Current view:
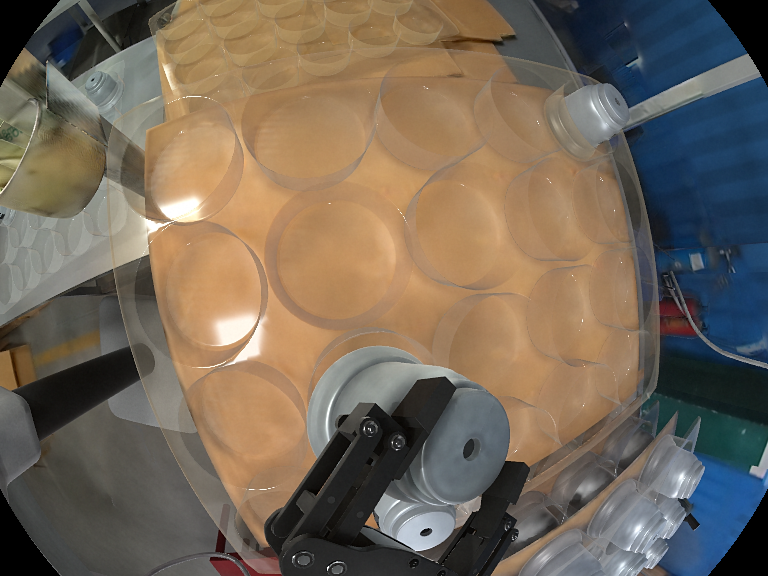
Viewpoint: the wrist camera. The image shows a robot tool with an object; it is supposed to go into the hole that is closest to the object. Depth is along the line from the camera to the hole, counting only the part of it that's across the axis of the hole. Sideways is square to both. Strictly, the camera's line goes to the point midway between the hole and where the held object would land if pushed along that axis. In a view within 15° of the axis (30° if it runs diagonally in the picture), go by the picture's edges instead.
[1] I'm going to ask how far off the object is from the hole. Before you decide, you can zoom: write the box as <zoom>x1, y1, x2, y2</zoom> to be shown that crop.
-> <zoom>270, 236, 610, 576</zoom>
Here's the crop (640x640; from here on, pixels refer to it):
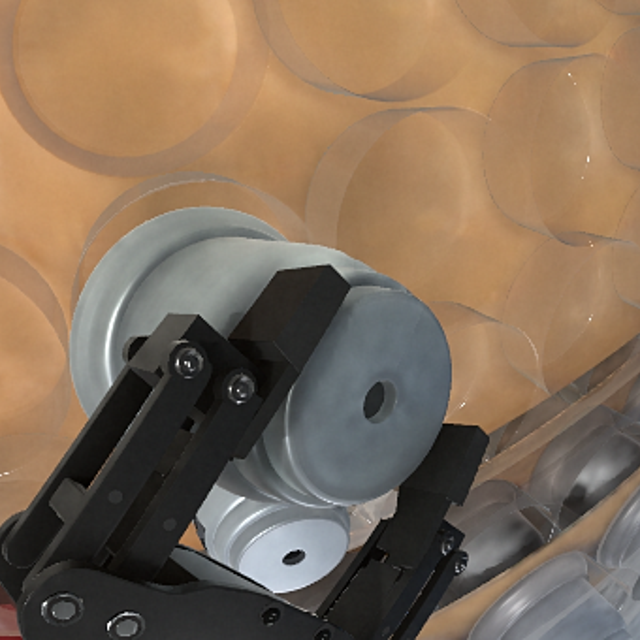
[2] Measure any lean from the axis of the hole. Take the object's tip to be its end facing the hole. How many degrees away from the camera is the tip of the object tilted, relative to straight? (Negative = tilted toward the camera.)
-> 6°
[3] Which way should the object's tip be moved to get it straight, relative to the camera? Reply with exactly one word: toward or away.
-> toward
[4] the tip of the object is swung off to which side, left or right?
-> left
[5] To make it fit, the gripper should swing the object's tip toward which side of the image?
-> Right
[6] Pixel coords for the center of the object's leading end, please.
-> [205, 343]
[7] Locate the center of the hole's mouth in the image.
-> [205, 311]
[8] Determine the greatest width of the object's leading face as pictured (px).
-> 268 px
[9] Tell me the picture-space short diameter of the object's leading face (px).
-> 242 px
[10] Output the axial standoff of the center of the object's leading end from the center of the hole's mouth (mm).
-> 26.8 mm
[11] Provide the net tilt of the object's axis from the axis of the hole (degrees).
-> 21 degrees
